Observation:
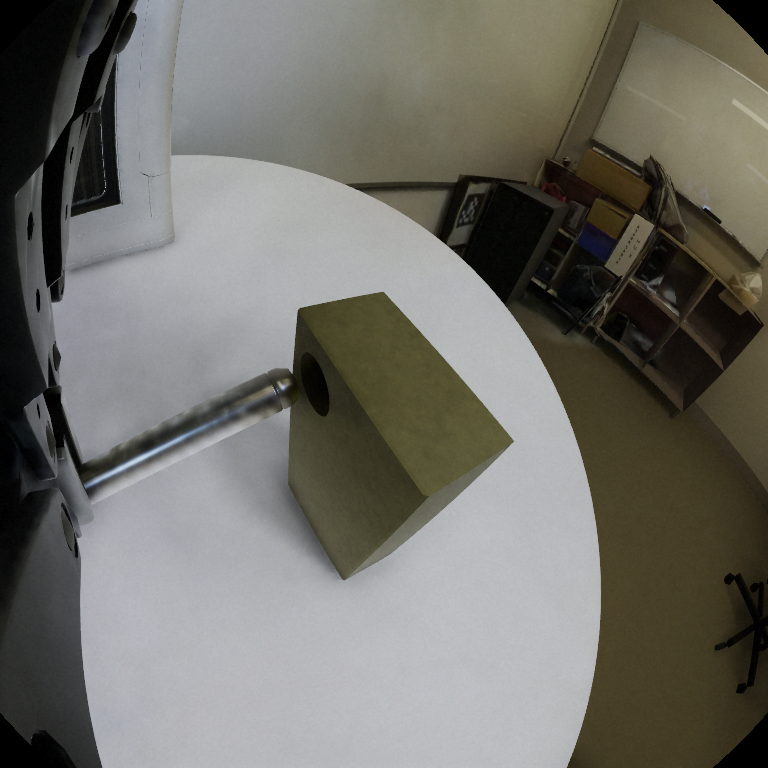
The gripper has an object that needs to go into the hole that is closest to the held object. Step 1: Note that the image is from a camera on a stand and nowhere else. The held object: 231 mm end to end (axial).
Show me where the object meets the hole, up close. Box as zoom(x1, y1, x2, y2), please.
zoom(170, 260, 360, 450)
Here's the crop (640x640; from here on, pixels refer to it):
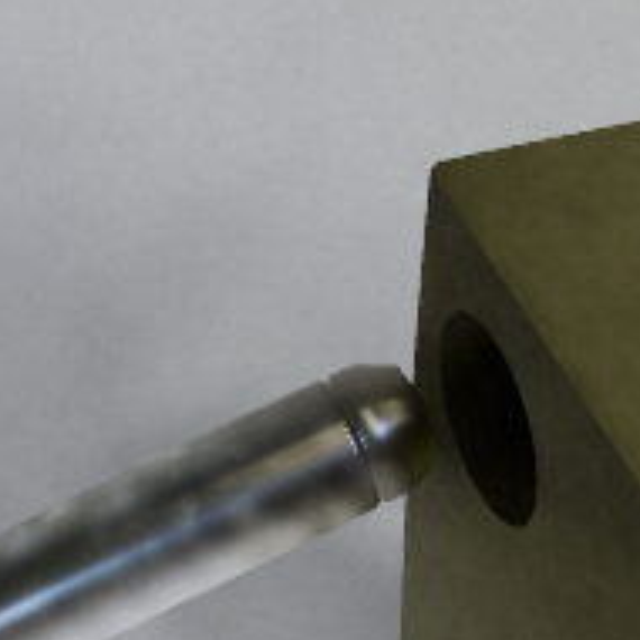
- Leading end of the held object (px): [428, 408]
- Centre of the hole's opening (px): [484, 420]
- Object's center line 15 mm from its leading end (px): [251, 483]
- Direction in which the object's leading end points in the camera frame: [0.84, -0.38, 0.38]
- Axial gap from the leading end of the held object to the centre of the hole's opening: 0.3 mm
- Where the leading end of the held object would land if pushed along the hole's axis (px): [432, 407]
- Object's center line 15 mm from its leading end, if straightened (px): [247, 466]
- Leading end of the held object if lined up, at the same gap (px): [480, 422]

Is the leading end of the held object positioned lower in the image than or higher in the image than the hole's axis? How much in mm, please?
2.1 mm higher

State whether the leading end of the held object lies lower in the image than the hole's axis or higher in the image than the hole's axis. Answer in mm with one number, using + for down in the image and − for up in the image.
-2.1

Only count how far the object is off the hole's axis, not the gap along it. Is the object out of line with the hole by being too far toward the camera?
No

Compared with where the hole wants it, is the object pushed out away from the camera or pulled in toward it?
Pushed out

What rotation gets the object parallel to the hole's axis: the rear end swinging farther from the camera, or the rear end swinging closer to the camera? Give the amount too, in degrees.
8° closer

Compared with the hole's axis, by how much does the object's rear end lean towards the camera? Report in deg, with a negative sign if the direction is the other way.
-8

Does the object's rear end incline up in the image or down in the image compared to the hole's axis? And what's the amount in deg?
5° down

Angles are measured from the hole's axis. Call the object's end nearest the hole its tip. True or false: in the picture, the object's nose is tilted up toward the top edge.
True
